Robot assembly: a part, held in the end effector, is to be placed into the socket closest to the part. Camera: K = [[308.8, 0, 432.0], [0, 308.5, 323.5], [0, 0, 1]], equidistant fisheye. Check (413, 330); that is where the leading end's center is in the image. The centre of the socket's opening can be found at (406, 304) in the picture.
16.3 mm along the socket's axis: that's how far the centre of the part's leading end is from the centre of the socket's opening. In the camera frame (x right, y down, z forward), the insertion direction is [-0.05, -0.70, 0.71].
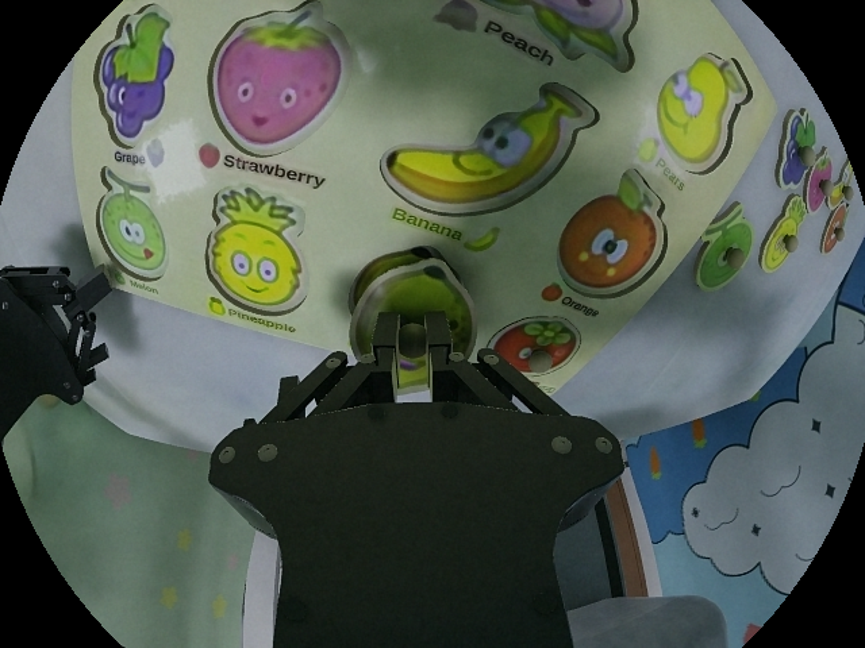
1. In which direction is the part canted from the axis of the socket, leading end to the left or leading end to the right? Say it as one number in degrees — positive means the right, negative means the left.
+1

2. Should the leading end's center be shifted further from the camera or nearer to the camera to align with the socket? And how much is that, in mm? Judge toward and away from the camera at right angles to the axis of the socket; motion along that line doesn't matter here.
0.7 mm further

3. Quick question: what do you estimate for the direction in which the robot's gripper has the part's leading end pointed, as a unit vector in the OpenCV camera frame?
[-0.06, -0.33, 0.94]

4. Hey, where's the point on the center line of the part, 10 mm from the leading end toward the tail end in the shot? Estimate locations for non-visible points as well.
(413, 340)

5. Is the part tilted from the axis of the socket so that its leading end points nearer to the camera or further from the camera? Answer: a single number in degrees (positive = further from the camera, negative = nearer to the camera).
+25

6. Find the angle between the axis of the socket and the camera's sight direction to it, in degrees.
41

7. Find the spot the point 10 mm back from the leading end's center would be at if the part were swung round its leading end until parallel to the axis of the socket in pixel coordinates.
(413, 349)

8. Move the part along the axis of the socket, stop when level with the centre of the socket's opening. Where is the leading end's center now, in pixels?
(413, 303)
